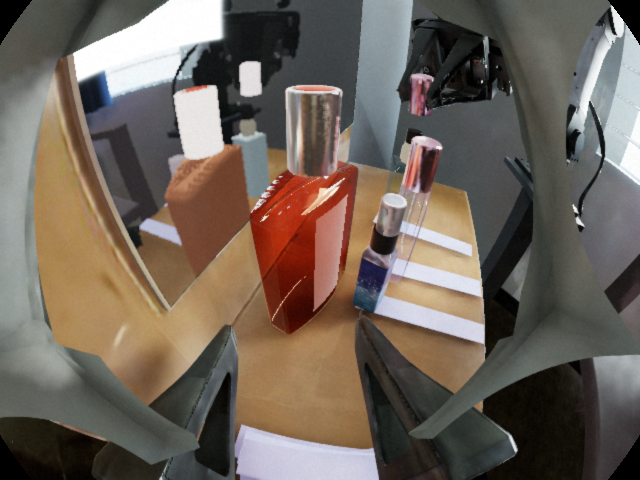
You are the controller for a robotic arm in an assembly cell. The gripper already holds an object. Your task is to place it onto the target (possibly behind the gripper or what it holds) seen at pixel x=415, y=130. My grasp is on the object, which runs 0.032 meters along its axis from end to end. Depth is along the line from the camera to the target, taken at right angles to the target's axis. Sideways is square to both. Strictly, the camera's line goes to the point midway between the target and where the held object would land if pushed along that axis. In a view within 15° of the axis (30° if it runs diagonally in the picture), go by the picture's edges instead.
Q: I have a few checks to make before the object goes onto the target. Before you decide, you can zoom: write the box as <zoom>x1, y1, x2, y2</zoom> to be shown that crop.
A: <zoom>370, 70, 470, 170</zoom>
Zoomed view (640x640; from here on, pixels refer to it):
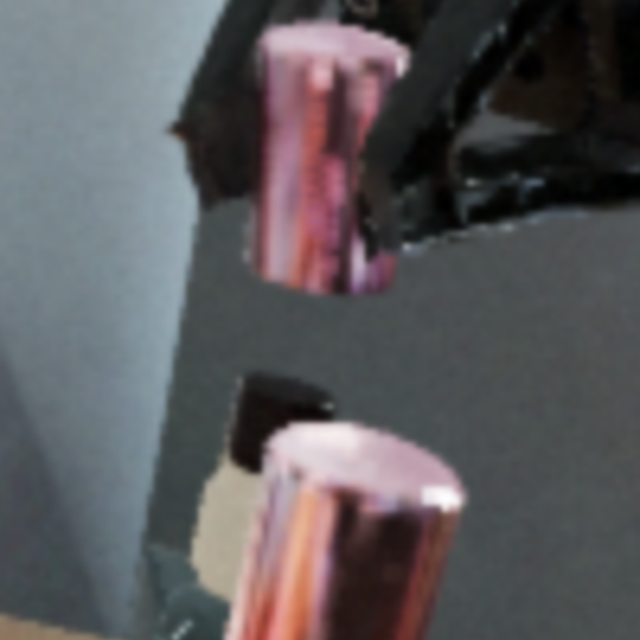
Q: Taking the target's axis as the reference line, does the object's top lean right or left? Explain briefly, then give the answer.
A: Lower end at [320, 271]
30 mm back along its center line: [336, 44]
If it were straight, that would be at [359, 45]
The difference has a component of 23.1 px left
At about 8.35 px/mm, that's 23.1 / 8.35 = 2.8 mm
Its top leans asin(2.8 / 30) = 5° that way, so its lower end points right
Answer: left
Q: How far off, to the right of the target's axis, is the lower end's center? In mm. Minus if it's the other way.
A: 1.2
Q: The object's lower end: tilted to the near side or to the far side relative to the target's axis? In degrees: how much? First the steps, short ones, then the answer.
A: If it were straight, the object would be seen about 80° from end-on
It's seen about 73° from end-on
Its top leans 80 - 73 = 7° to the near side, so its lower end points to the far side
Answer: far side, 7°
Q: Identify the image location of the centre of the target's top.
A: [288, 388]
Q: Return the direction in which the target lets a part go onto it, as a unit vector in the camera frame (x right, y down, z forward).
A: [-0.04, 0.75, 0.66]
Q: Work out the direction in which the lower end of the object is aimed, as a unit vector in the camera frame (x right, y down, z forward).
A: [0.09, 0.69, 0.72]
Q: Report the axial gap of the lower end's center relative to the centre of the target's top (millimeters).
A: 13.7 mm
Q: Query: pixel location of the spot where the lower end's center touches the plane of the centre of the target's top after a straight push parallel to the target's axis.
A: [301, 371]
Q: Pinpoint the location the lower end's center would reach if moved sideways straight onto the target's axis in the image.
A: [308, 283]
